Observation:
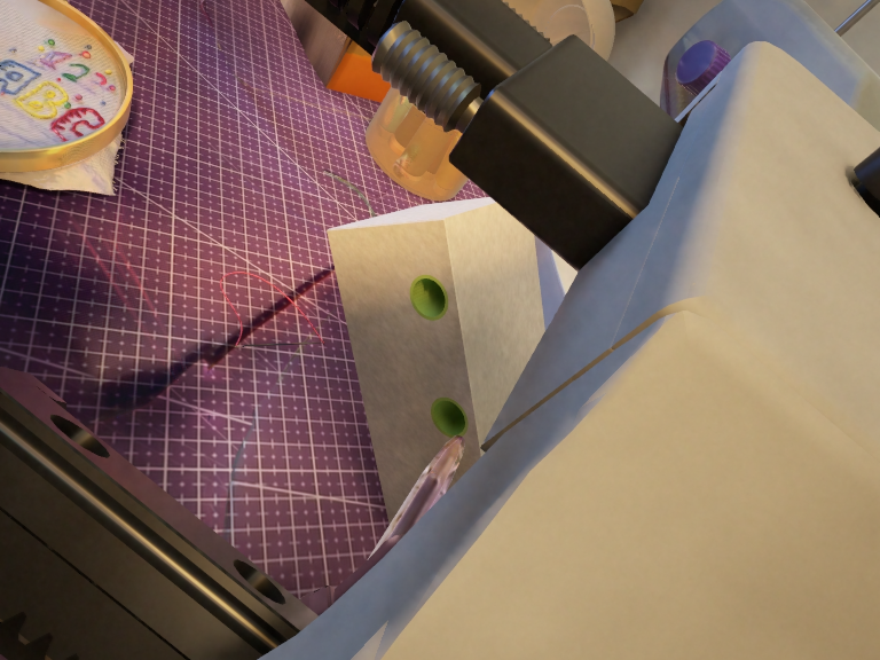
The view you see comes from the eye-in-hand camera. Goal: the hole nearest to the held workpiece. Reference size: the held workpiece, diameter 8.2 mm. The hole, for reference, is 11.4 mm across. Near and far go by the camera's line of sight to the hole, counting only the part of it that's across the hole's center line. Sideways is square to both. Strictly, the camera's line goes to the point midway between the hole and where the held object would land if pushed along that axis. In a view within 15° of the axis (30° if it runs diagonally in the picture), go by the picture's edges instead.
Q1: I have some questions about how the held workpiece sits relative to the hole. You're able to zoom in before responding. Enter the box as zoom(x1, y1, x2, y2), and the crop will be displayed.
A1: zoom(380, 360, 550, 530)
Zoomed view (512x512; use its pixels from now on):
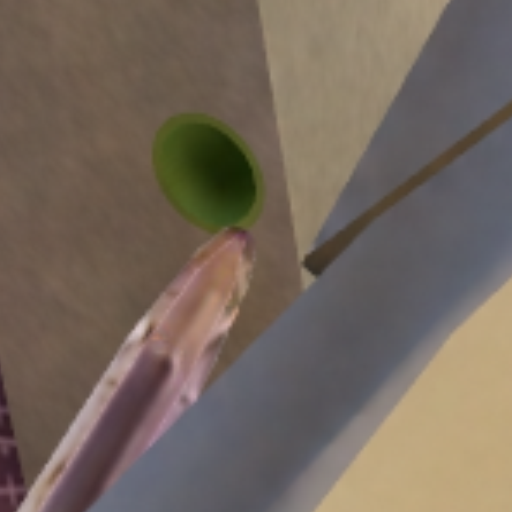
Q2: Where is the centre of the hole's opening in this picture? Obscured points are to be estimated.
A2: [207, 174]
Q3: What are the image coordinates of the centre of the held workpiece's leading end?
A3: [244, 231]
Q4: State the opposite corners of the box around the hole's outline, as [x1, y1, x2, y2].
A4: [160, 122, 255, 225]
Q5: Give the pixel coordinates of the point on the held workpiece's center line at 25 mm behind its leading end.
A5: [127, 425]
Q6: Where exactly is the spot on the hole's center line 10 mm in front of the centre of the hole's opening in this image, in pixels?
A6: [149, 218]
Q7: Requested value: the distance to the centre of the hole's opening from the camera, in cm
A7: 18.0 cm
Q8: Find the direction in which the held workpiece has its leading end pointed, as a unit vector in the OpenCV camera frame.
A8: [0.44, -0.56, 0.71]
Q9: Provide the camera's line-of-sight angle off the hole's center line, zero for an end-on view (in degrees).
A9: 44°
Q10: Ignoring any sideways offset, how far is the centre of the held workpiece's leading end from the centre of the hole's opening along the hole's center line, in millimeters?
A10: 3 mm
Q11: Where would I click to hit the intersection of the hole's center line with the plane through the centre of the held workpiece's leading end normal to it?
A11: [189, 188]
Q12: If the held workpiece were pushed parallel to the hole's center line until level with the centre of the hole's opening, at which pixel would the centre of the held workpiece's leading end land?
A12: [262, 216]
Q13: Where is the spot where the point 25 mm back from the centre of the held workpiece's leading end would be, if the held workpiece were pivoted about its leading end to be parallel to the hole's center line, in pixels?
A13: [90, 361]
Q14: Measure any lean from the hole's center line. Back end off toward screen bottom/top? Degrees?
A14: Toward screen bottom, 15°
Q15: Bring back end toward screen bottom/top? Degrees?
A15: Toward screen top, 15°
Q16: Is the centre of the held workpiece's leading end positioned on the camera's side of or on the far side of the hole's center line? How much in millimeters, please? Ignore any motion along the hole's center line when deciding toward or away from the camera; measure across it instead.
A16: Camera's side, 2 mm
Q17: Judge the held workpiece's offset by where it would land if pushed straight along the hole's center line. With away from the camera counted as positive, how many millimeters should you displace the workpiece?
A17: 2 mm
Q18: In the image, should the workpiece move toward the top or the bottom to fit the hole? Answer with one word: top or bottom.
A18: top
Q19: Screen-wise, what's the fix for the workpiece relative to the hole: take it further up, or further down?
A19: Take it further up on the screen.
